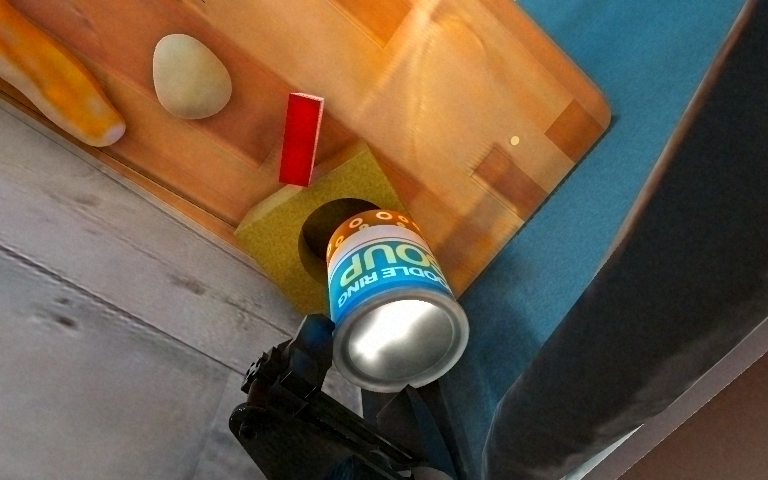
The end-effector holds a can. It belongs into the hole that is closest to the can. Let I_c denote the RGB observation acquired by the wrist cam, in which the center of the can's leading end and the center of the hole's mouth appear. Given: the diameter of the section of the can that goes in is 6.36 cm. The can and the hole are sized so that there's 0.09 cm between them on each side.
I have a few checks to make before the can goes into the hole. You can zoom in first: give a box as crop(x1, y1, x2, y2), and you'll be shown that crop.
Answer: crop(220, 180, 490, 450)
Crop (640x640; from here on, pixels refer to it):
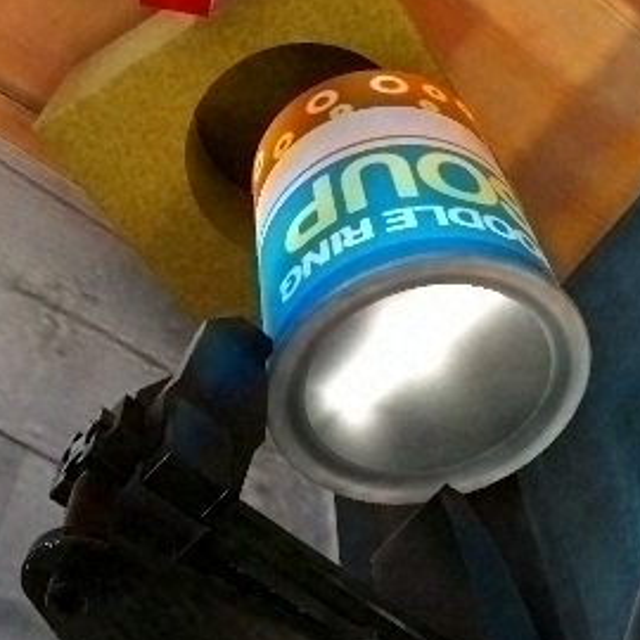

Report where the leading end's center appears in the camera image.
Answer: (371, 176)

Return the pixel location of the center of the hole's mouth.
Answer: (305, 157)

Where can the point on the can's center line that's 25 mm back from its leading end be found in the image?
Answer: (385, 228)

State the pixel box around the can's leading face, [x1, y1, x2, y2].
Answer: [253, 70, 485, 269]

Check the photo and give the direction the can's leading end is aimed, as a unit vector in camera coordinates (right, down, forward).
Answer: [-0.16, -0.49, 0.85]

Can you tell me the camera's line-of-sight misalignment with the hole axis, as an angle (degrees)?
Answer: 22 degrees

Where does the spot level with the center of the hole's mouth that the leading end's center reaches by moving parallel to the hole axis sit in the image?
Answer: (367, 164)

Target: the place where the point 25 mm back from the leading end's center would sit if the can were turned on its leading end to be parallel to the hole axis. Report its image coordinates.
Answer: (382, 216)

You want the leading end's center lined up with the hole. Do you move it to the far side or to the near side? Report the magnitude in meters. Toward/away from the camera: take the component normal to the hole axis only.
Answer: near side, 0.0057 m

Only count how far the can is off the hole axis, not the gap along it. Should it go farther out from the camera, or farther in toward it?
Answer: Farther in toward the camera, 5.7 mm.

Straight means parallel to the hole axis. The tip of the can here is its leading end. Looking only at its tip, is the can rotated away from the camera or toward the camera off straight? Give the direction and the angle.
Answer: Toward the camera, 9°

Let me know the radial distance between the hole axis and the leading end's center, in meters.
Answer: 0.0174 m
